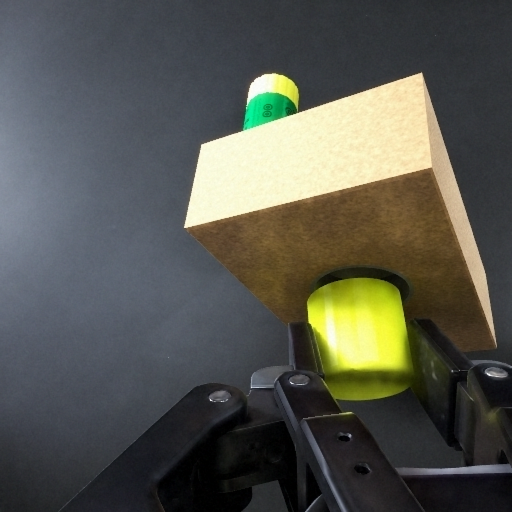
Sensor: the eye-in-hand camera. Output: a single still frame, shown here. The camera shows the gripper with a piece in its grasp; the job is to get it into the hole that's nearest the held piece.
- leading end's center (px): [353, 300]
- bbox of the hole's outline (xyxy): [314, 267, 409, 312]
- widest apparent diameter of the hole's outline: 95 px
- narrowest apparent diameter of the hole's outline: 45 px
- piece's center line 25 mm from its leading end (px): [362, 372]
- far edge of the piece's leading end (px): [353, 319]
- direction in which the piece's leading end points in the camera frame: [-0.02, -0.84, 0.54]
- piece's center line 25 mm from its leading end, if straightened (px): [353, 372]
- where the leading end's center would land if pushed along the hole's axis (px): [353, 288]
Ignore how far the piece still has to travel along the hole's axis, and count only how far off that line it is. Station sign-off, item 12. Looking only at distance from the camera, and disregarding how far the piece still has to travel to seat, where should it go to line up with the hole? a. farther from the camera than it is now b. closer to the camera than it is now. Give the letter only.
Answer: a
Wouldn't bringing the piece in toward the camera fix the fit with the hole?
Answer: No
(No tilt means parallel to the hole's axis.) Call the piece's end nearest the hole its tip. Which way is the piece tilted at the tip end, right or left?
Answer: Left
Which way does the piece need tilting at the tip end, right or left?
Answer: Right
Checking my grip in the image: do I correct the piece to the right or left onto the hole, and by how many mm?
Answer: Right, 3 mm
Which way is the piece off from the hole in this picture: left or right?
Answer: left
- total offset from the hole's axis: 3 mm
